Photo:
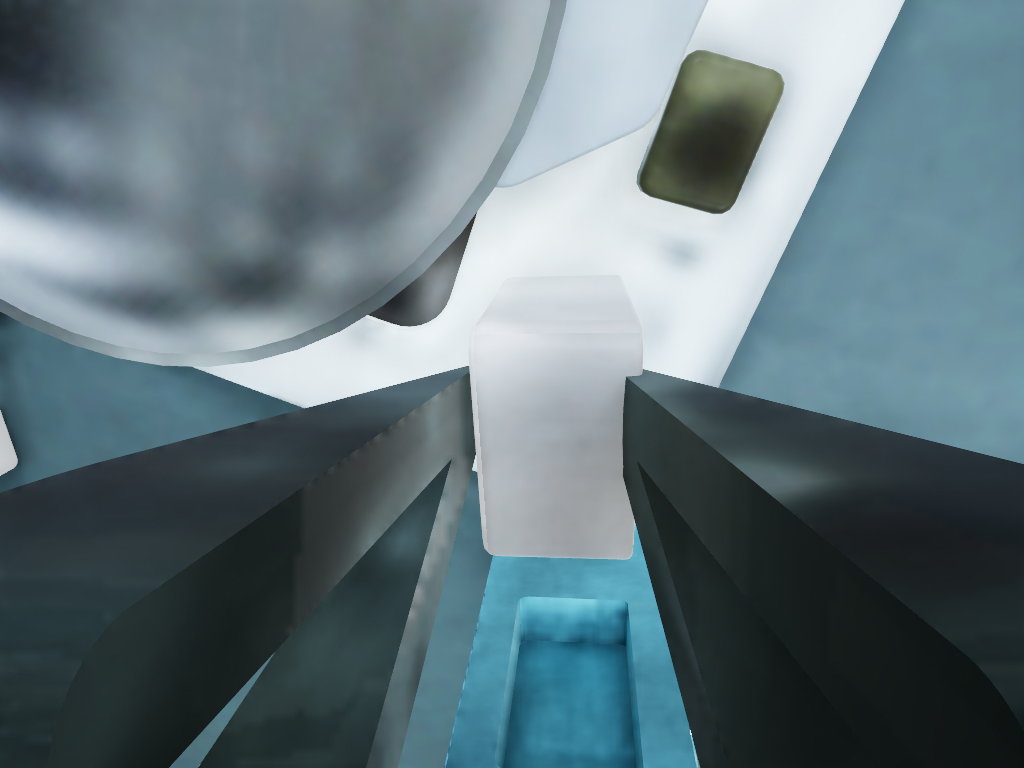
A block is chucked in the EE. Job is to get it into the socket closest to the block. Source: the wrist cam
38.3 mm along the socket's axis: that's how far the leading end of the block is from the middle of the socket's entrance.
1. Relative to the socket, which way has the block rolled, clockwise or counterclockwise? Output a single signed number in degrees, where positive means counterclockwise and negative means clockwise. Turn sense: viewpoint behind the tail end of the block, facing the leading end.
1
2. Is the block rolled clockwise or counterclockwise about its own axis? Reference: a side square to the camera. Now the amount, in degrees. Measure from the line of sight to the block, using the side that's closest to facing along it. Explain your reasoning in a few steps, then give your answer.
Across its leading end, its midline runs from x=498, y=491 to x=623, y=494
Square to the camera, that would run from x=497, y=492 to x=623, y=493
So it's rolled about 2° clockwise
=> clockwise, 2°
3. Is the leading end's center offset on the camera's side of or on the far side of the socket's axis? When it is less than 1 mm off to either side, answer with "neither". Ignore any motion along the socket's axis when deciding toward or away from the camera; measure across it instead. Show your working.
Leading end at x=560, y=492, socket at x=570, y=671
Gap along the axis ≈ 38.3 mm
Pushed straight in, it lands at x=561, y=669
Its miss has a component of 1.6 px away from the camera
Scale that way ≈ 3.8 px/mm
Offset = 1.6 / 3.8 = 0.4 mm
=> neither
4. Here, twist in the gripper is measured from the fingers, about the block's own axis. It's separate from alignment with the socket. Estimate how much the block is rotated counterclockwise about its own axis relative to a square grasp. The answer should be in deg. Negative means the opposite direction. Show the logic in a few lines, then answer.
Across its leading end, its midline runs from x=498, y=491 to x=623, y=494
Square in the fingers, that would run from x=498, y=492 to x=623, y=493
So it's rolled about 1° clockwise
=> -1
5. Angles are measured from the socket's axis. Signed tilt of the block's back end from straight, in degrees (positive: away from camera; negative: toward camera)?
-4°
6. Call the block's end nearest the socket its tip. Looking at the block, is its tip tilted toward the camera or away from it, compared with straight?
away
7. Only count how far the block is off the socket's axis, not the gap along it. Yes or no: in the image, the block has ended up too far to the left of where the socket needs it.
Yes
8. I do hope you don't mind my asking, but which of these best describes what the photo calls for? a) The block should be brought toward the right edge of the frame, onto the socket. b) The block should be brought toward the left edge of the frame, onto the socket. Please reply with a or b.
a
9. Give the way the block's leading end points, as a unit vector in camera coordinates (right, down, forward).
[0.04, 0.92, 0.39]
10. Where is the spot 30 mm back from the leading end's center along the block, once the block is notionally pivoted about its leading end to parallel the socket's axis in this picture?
x=559, y=325
